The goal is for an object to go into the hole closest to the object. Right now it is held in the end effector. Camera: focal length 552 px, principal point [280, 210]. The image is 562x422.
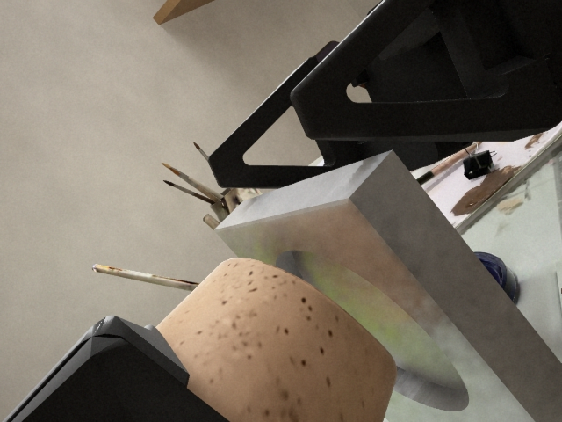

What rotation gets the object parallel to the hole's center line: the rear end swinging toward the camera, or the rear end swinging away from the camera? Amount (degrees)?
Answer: Away, 1 degree
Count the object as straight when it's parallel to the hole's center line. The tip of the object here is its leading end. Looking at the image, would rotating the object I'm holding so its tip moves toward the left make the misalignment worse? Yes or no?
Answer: Yes
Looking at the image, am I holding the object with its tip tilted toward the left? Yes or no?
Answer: Yes
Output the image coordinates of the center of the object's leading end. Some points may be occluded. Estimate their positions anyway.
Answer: [304, 318]
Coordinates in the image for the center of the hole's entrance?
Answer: [362, 331]
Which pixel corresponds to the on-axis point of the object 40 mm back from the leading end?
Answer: [246, 412]
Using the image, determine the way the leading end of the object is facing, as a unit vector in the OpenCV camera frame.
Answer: [0.53, -0.74, 0.41]
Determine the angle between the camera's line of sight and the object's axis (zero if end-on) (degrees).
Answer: 74 degrees
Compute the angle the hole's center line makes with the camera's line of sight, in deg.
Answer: 72 degrees
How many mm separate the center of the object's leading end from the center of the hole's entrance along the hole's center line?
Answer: 10 mm
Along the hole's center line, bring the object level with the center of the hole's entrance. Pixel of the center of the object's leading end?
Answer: [320, 299]
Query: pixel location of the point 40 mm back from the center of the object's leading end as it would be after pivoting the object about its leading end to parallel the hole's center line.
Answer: [233, 401]
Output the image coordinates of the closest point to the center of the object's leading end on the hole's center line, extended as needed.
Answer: [346, 351]
